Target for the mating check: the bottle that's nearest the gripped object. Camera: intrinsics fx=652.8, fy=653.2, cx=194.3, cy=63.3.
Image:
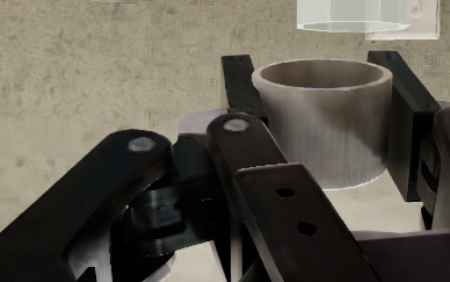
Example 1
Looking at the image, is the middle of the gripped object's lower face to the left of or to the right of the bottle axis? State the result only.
Left
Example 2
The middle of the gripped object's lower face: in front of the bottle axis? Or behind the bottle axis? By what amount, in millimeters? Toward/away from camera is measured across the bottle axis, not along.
Can't tell exactly from this view: somewhere between 9.0 mm in front and 3.0 mm behind. I'd look again from closer, or from another side.
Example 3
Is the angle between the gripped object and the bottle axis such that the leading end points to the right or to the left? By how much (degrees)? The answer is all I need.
0°
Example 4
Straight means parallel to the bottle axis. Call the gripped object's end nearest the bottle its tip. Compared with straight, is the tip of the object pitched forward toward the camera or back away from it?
The tip is pitched forward toward the camera.
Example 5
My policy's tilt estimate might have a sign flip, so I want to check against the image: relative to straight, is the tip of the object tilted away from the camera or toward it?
The tip is tilted toward the camera.
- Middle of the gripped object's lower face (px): [320, 71]
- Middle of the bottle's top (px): [350, 26]
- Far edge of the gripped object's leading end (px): [322, 56]
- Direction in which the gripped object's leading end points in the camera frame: [-0.03, -0.97, -0.23]
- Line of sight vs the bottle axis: 84°
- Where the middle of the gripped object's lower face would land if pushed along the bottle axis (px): [321, 26]
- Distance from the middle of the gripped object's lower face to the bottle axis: 6.9 mm
